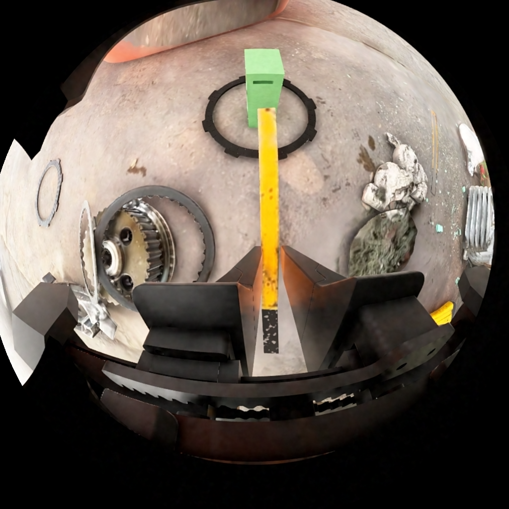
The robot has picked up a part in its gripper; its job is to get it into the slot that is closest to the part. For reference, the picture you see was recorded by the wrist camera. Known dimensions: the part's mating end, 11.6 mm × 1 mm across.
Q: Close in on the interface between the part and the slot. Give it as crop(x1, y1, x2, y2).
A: crop(200, 60, 320, 180)
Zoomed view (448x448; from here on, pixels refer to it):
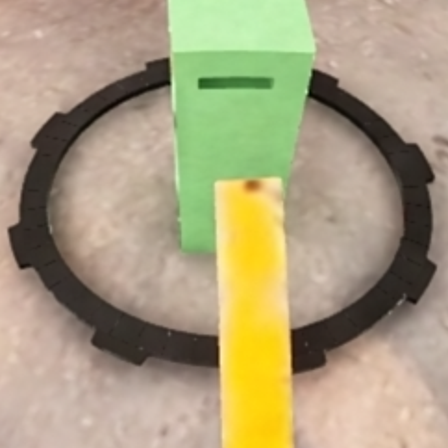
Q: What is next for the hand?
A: Swing the part's back end 2° right and 5° toward the camera, pivoting on its leading end. Twist it 9° clockwise, as seen from its back end. Move the part 0.24 cm toward the camera. Then push it straight in.
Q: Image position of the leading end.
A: [248, 180]
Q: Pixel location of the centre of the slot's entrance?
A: [235, 82]
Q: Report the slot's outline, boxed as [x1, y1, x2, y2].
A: [197, 77, 274, 89]
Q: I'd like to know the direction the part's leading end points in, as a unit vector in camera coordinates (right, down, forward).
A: [-0.03, -0.97, -0.22]
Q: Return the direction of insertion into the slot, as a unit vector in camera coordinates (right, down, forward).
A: [-0.06, -0.99, -0.13]
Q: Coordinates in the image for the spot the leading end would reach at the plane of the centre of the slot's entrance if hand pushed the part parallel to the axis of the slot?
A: [237, 90]
